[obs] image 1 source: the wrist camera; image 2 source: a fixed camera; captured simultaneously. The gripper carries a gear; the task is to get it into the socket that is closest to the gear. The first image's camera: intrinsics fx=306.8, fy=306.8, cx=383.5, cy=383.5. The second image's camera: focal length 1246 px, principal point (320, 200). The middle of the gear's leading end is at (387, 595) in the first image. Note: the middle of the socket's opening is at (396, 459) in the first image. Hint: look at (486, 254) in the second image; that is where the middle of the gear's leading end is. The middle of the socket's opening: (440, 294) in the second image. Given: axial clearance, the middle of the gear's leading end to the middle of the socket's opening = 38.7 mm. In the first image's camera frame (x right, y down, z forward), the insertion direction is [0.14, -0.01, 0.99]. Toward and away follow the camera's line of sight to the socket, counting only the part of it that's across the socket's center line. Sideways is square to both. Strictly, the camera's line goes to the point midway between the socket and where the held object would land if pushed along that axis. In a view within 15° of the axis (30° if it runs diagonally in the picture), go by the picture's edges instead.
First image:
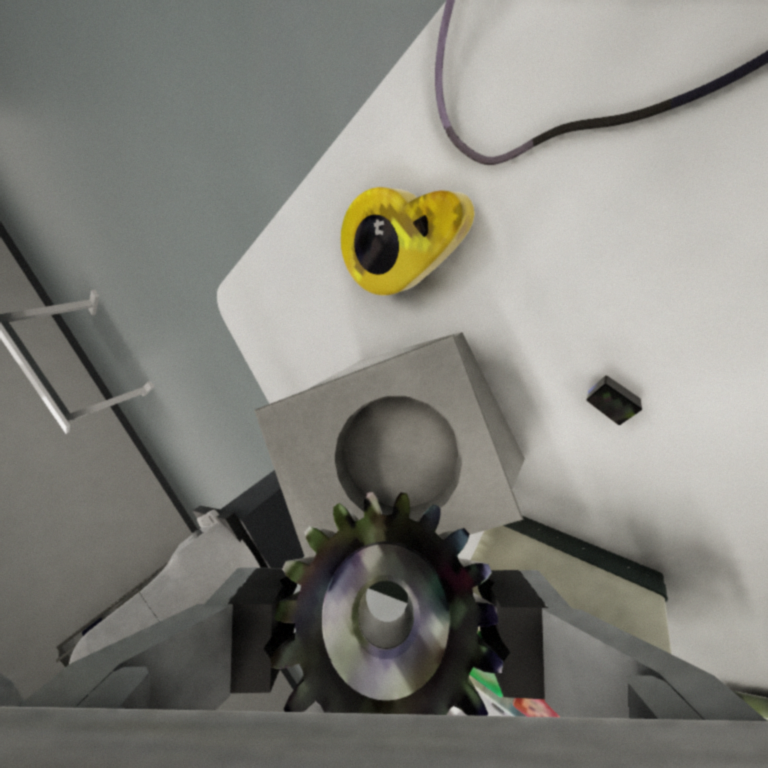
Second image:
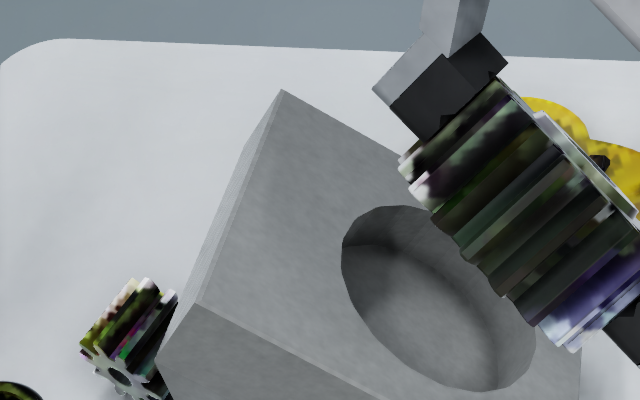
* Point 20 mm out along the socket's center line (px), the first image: (391, 474)
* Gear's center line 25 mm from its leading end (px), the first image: (385, 613)
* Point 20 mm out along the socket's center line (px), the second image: (487, 242)
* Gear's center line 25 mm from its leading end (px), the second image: (582, 166)
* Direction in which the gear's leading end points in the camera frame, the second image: [-0.71, 0.68, 0.21]
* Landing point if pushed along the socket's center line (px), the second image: (387, 362)
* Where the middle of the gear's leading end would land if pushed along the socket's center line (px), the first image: (398, 530)
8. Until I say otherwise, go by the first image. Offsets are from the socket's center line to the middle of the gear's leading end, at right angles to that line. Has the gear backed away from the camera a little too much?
Yes
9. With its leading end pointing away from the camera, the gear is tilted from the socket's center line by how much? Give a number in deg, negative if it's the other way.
29
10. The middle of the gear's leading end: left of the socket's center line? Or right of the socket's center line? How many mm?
Right, 7.9 mm
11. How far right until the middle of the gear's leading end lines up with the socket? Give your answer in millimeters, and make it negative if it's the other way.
-7.9
